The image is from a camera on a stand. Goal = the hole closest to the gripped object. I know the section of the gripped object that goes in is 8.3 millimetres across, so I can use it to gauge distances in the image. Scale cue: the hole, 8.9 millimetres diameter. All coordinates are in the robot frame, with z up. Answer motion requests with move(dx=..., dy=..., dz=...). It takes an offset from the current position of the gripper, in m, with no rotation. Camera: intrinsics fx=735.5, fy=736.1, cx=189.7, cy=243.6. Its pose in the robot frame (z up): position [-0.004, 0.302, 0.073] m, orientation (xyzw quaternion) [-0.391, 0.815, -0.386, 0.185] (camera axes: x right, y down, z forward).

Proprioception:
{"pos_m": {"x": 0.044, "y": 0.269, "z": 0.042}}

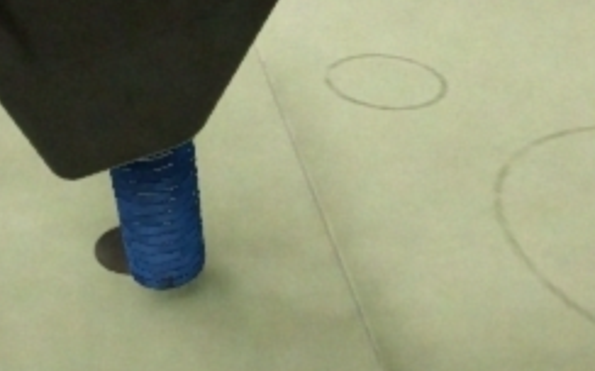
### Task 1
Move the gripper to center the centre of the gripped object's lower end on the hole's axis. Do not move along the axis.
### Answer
move(dx=0.006, dy=0.000, dz=0.000)
